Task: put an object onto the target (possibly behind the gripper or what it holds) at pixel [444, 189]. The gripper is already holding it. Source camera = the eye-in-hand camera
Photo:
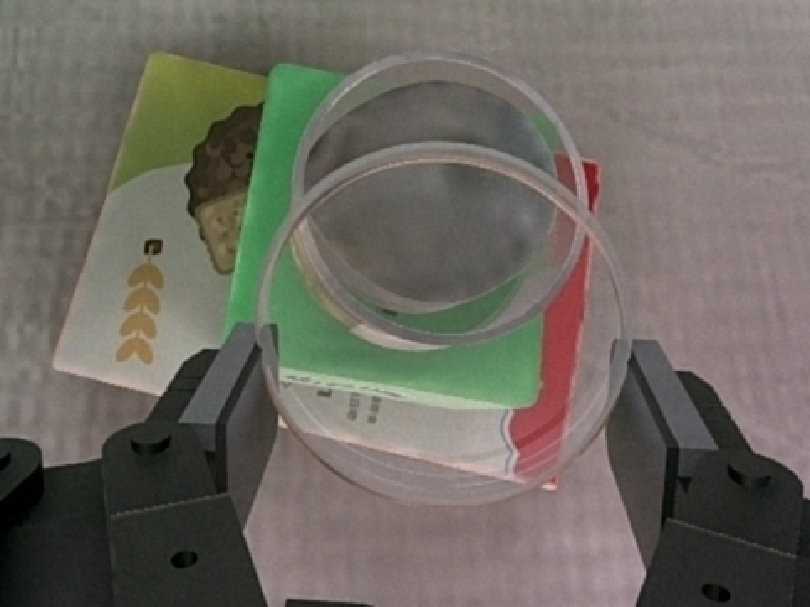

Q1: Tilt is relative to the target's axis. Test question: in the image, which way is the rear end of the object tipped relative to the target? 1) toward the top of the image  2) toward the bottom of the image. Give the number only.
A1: 1
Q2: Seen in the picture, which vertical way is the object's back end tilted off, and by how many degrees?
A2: Up, 17°
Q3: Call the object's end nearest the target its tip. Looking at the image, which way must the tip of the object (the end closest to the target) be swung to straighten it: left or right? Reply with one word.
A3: left
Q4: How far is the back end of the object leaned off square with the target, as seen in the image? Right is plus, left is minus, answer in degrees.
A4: -10°
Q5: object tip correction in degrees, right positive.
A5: -10
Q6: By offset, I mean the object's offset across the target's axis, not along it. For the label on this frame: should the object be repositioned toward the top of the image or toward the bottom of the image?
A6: Top
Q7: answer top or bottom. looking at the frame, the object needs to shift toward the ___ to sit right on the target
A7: top
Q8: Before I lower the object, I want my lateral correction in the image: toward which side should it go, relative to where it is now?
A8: The right.
